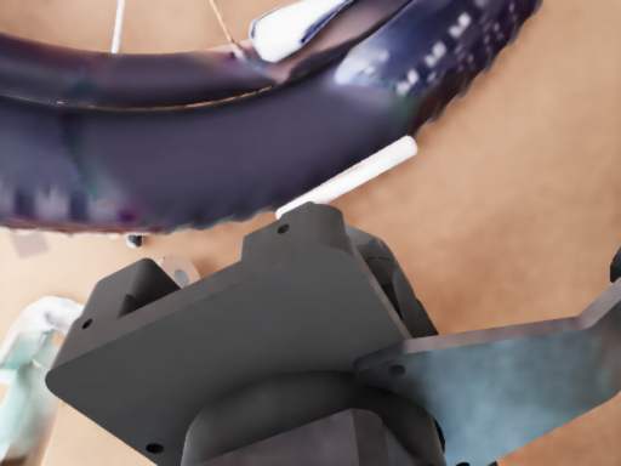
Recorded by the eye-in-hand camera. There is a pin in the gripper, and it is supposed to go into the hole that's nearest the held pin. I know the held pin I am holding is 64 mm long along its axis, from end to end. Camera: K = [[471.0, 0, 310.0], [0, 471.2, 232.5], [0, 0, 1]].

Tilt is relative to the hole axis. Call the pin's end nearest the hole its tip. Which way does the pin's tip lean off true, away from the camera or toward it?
Away

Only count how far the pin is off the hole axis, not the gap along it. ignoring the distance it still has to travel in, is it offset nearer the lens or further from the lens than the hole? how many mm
nearer the lens, 3.0 mm

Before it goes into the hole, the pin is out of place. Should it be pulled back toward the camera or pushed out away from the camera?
Pushed out

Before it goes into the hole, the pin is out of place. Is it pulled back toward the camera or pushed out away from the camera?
Pulled back

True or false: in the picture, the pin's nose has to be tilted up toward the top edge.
False
